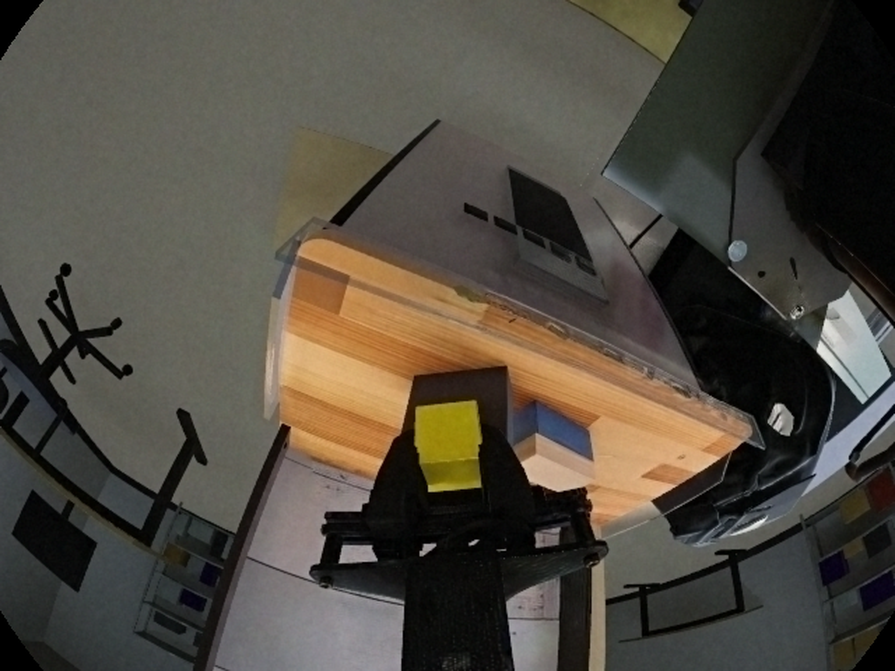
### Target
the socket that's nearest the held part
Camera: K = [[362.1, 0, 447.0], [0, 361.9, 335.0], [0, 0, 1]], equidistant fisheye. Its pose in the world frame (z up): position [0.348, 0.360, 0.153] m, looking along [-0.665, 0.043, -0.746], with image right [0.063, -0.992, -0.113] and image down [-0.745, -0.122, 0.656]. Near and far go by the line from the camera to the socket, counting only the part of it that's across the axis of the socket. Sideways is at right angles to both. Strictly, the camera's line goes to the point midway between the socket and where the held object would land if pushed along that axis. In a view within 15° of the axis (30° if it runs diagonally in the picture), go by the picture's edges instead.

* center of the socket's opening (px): (442, 478)
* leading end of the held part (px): (454, 462)
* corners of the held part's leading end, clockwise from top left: (425, 439), (480, 434), (486, 487), (426, 492)
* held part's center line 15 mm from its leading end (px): (451, 447)
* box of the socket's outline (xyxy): [410, 450, 472, 505]
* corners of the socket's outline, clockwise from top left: (419, 453), (472, 450), (467, 505), (410, 505)
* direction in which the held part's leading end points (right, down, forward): [0.12, 0.74, 0.66]
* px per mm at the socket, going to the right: 2.0
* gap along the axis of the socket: 6.0 mm
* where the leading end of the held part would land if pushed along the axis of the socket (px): (457, 468)
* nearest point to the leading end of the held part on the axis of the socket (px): (438, 472)
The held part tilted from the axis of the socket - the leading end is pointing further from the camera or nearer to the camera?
further
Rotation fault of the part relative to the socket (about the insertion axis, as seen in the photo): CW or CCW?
CCW
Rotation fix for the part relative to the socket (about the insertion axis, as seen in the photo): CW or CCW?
CW
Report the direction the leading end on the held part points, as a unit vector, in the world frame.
[-0.98, -0.18, -0.01]
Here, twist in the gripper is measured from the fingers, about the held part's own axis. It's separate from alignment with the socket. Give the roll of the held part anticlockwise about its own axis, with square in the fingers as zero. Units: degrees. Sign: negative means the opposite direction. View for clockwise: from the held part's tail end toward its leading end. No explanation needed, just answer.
-1
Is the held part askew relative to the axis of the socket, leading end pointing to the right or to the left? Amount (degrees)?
7° left
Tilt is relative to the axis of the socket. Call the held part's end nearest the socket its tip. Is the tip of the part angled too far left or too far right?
Too far left
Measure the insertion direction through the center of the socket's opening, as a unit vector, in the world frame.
[-0.95, -0.32, 0.00]
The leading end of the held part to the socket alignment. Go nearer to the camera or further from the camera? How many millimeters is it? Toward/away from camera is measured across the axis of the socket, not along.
0.5 mm nearer
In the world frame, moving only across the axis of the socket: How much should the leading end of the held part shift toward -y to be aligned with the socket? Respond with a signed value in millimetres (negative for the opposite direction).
-7.1
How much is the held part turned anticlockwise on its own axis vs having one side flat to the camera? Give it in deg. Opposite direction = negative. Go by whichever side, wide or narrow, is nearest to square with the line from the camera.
-8
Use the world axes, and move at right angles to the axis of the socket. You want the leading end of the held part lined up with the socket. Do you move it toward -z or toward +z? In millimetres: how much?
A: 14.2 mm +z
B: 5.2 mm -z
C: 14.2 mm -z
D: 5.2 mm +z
D
